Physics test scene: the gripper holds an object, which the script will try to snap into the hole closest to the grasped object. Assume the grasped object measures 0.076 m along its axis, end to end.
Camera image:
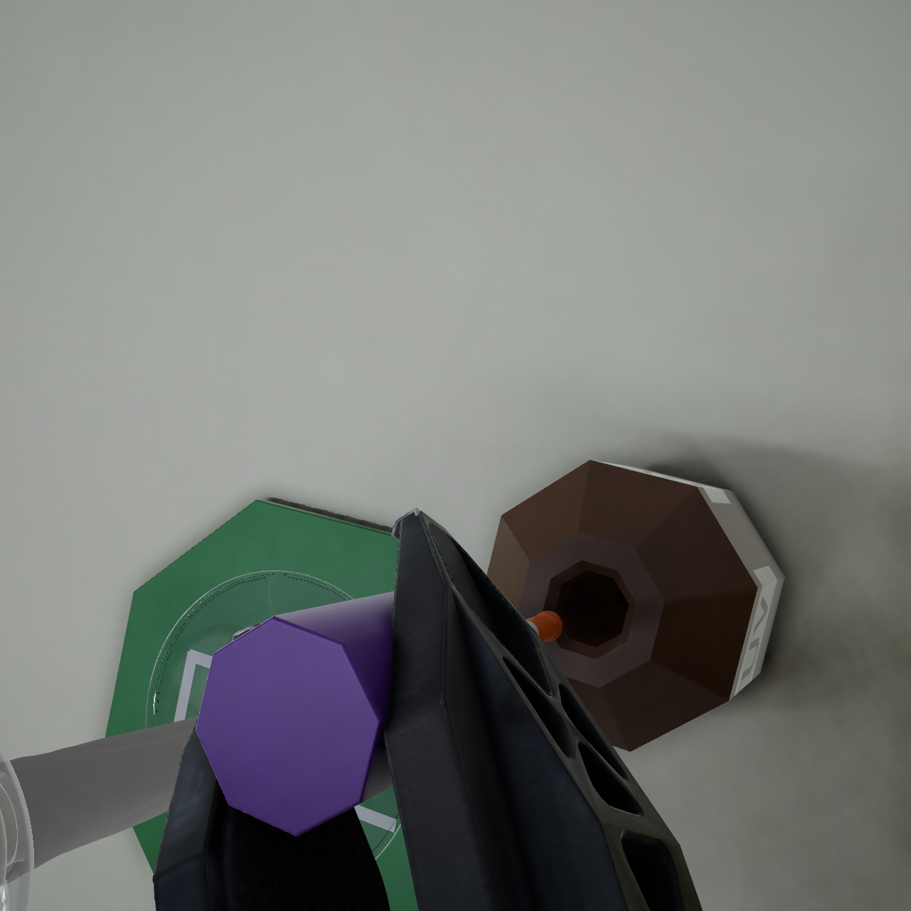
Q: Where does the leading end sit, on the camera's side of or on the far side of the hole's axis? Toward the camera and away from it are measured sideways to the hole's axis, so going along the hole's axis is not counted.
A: far side
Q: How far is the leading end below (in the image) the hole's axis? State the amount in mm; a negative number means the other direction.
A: +0.7
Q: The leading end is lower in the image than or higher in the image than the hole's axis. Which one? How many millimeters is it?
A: lower, 0.7 mm
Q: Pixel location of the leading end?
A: (552, 624)
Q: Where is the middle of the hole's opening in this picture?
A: (588, 609)
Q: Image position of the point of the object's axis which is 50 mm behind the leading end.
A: (410, 678)
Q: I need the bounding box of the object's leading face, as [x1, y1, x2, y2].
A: [538, 610, 565, 638]
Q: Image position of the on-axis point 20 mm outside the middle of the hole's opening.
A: (546, 620)
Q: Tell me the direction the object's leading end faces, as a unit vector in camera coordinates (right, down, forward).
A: [0.39, 0.02, 0.92]
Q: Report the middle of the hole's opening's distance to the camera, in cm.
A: 17.0 cm
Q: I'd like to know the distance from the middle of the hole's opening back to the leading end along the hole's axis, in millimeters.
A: 2.9 mm
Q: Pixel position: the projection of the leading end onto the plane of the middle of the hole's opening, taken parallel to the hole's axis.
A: (558, 622)
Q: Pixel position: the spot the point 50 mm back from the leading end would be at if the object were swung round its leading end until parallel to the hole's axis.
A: (407, 664)
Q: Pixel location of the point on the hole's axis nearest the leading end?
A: (582, 610)
